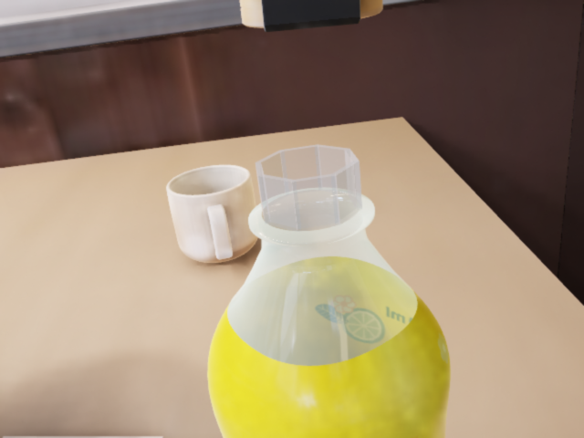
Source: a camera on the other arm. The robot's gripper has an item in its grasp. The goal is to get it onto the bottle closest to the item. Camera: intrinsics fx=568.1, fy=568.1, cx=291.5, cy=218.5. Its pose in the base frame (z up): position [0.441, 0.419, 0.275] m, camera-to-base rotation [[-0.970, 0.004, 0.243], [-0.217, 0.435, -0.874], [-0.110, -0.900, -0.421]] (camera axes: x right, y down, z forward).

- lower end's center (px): [312, 17]
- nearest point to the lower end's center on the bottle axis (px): [291, 21]
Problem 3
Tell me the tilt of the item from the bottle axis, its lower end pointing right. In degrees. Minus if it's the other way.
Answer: -1
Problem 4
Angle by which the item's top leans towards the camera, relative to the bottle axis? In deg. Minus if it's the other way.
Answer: 0
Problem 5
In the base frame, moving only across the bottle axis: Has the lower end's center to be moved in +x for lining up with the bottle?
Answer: yes
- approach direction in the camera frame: [0.11, 0.90, 0.42]
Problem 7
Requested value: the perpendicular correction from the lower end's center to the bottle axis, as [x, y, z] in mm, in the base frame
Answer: [3.8, 4.8, 0.0]
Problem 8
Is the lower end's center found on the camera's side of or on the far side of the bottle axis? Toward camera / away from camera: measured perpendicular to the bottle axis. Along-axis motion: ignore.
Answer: far side
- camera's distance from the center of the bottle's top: 13.9 cm
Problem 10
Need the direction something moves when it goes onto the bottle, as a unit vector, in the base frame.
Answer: [0.00, 0.00, -1.00]
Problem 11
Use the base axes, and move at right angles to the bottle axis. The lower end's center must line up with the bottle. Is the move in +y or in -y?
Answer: +y
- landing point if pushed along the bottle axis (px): [324, 154]
